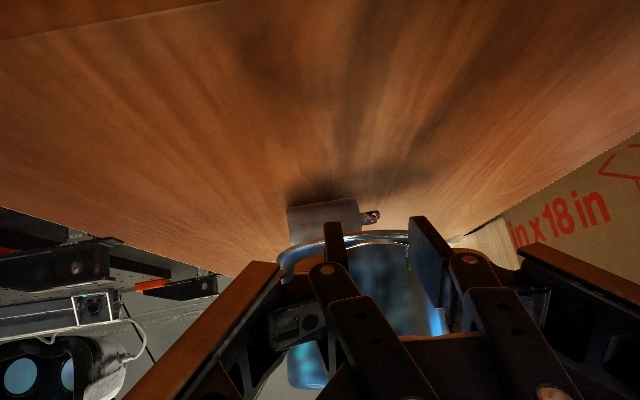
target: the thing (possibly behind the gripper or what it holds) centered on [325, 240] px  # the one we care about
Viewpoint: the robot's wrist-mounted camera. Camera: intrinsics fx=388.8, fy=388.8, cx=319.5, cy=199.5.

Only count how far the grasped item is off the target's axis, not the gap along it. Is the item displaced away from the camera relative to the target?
No

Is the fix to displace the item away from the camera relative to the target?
Yes

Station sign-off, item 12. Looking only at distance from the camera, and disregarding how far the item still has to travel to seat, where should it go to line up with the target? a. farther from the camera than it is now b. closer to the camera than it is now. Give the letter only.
a

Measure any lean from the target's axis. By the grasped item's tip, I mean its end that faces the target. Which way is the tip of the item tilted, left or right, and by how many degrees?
Right, 5 degrees

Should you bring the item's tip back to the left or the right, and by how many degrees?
The left, 5°

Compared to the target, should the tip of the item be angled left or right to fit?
Left.

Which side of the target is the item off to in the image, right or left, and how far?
Right, 18.2 mm

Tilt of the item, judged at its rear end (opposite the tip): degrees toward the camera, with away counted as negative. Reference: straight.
6°
